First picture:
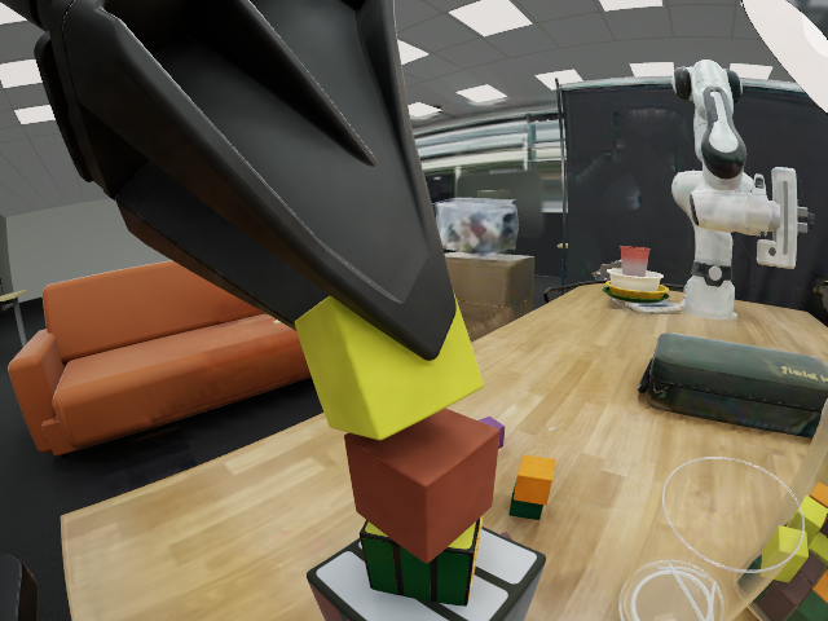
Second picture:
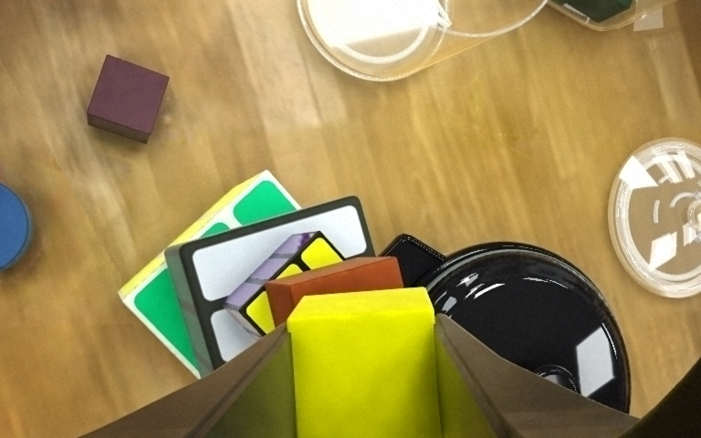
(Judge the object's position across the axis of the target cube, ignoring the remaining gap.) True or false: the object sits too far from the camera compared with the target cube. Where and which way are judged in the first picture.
False
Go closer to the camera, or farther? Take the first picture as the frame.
Farther.
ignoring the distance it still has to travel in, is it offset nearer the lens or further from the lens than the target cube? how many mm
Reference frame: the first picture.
nearer the lens, 1.9 mm
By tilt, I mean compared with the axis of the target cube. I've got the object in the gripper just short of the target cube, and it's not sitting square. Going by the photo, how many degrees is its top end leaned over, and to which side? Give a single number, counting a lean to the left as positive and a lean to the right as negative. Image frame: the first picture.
16°
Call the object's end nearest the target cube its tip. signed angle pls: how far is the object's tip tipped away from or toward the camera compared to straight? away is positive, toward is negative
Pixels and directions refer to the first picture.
-16°
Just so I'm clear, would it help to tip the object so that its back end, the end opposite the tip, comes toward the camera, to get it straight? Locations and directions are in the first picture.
Yes
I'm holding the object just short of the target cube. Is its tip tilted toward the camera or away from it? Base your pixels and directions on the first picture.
Toward the camera.
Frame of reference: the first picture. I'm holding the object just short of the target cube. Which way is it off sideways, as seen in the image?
Left.
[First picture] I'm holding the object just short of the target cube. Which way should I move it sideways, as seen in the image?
Right.
